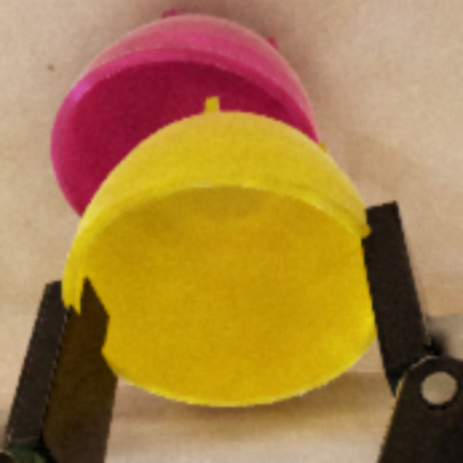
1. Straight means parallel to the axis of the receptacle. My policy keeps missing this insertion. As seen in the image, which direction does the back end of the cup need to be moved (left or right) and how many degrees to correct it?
Left, 5 degrees
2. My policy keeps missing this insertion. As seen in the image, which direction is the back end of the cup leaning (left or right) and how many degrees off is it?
Right, 5 degrees
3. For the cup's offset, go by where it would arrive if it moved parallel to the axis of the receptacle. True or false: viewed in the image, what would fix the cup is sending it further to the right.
False
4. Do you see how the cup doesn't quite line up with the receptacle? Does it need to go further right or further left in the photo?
It needs to go further left.
